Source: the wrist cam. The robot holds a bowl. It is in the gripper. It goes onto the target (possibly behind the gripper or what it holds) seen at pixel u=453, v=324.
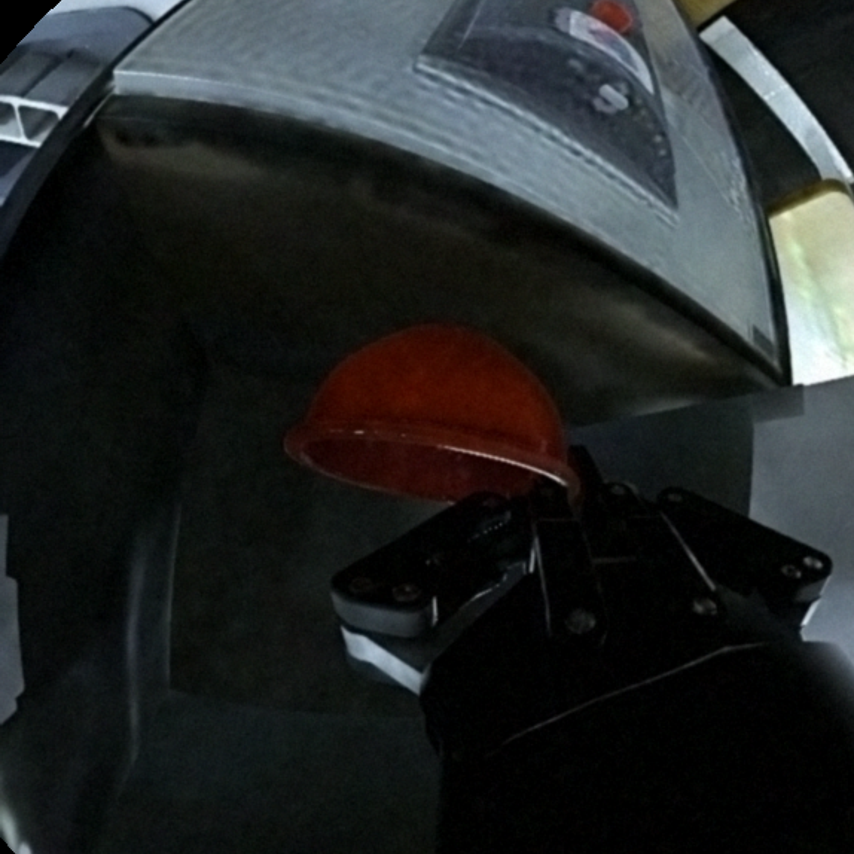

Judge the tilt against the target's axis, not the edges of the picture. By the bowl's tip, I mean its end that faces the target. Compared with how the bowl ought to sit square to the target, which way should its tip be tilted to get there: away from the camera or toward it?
Toward it
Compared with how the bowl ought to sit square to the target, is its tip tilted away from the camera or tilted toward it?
Away from the camera
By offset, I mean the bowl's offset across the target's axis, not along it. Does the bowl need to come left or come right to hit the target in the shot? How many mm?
Left, 1.3 mm
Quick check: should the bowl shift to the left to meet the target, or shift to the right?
It should shift to the left.
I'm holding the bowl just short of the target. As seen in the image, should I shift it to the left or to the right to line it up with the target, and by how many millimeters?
To the left, 1.3 mm
